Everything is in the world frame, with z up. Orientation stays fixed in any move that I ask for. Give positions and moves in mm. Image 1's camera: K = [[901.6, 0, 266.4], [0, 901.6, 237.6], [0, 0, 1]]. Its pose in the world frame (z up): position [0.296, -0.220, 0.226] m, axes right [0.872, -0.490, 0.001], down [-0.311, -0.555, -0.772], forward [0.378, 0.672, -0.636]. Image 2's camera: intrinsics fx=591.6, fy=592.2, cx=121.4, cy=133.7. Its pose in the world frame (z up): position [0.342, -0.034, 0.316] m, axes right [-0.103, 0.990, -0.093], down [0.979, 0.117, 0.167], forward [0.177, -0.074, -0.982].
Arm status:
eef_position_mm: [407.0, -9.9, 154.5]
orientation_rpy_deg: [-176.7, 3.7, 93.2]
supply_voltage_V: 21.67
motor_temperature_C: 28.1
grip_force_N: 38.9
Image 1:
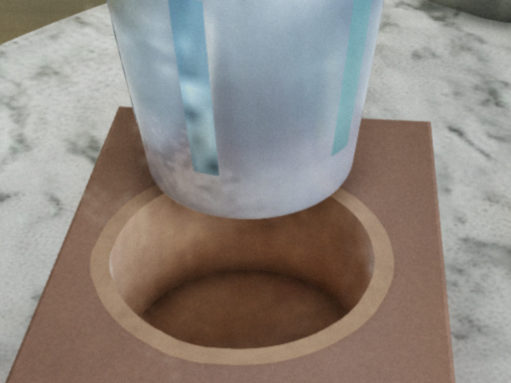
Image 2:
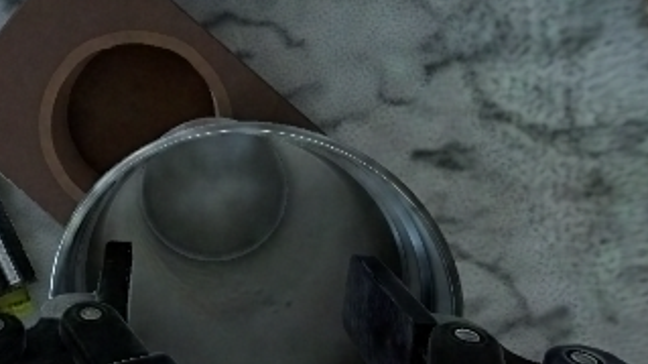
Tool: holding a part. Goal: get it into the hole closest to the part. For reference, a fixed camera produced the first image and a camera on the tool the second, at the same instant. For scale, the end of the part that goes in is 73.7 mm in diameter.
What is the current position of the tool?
[407.0, -9.9, 154.5]
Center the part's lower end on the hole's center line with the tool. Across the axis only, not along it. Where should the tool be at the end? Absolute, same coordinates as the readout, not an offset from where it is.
[384.7, -47.3, 154.5]
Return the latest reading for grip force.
38.9 N
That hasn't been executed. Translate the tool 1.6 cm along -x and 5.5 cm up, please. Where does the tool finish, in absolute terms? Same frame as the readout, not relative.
[391.0, -9.9, 209.5]
